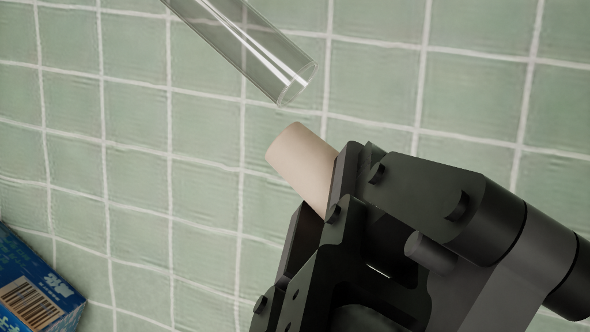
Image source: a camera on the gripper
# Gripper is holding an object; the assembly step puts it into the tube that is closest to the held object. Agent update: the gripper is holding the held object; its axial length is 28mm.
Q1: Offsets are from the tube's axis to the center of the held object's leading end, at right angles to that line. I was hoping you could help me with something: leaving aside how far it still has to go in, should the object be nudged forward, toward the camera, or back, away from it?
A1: back
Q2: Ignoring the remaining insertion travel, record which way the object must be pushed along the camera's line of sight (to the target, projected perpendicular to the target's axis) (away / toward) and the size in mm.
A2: Away, 16.4 mm
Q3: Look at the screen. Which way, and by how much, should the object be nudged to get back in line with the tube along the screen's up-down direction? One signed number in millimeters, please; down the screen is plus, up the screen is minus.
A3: -16.4 mm
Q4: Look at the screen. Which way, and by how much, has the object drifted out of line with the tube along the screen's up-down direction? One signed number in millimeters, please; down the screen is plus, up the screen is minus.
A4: +16.4 mm
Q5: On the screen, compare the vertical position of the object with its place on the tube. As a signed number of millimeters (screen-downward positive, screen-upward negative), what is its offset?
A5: +16.4 mm
